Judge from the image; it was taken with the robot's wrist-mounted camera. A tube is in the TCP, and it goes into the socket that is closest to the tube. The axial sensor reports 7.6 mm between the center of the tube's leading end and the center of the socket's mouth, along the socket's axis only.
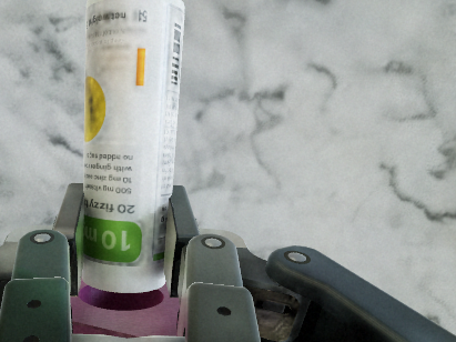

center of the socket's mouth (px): (121, 294)
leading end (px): (123, 278)
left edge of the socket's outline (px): (78, 292)
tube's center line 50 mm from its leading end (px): (130, 124)
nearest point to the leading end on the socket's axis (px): (121, 274)
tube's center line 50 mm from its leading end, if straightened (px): (130, 124)
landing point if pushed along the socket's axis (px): (123, 299)
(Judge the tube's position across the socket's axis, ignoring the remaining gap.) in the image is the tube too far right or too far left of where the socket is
too far right
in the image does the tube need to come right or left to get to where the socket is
left
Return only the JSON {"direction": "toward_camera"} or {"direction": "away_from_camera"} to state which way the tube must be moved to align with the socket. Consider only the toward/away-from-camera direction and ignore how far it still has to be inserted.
{"direction": "away_from_camera"}
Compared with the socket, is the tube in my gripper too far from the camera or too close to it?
It's too close to the camera.
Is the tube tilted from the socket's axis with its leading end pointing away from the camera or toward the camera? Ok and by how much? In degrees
0°
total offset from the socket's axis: 5.2 mm
